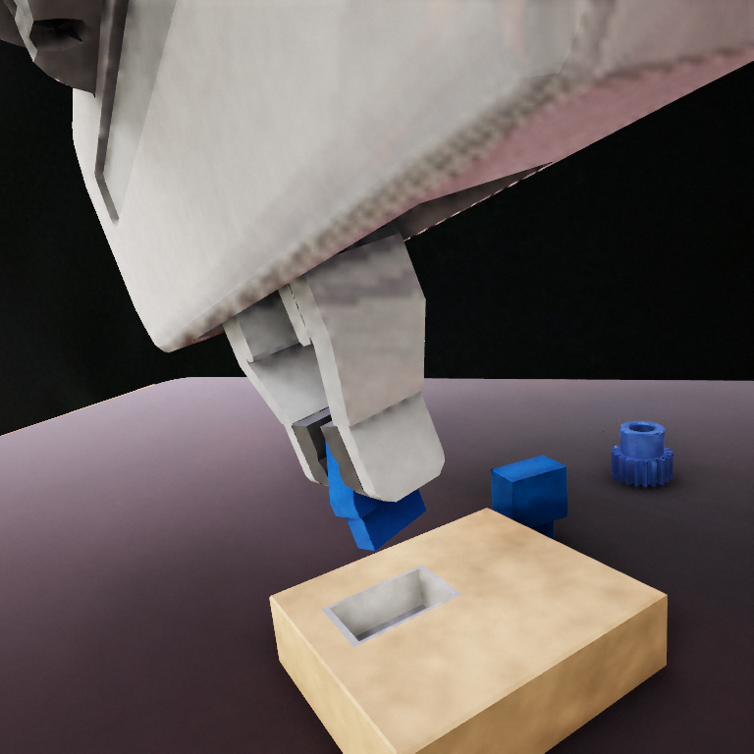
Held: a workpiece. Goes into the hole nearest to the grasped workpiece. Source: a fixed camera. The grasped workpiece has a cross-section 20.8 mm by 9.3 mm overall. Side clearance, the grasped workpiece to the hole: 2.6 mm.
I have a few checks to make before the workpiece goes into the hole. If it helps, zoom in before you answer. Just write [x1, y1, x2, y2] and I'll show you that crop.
[260, 450, 500, 690]
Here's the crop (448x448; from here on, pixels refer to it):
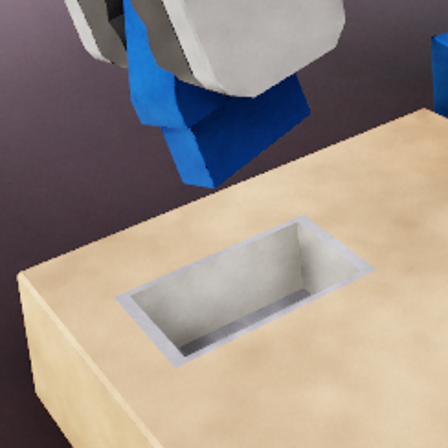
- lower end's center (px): (249, 147)
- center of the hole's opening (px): (246, 283)
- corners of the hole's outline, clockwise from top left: (127, 296), (297, 221), (364, 270), (184, 357)
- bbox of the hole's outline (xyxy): [127, 221, 364, 357]
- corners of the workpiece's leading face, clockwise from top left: (182, 184), (279, 110), (313, 112), (215, 189)
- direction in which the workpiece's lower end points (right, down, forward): [0.36, 0.92, 0.13]
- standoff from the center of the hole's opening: 17.4 mm
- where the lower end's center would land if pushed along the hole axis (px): (262, 272)
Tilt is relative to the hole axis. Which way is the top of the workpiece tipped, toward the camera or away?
away
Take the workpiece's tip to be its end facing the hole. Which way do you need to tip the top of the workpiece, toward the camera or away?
toward
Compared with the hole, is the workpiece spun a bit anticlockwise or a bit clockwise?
anticlockwise
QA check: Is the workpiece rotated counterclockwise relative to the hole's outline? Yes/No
Yes
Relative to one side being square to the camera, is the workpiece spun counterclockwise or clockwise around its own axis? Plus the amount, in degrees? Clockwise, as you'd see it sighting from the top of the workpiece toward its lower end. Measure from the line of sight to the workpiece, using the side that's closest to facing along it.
35.5° counterclockwise
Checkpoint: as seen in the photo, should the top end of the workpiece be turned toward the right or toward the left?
right
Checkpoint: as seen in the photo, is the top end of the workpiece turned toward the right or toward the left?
left
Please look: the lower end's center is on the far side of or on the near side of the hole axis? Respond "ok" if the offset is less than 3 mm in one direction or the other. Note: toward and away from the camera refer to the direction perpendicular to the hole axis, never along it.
ok
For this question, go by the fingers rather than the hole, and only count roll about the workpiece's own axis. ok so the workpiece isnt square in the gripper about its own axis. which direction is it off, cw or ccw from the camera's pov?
ccw
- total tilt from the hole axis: 16.0°
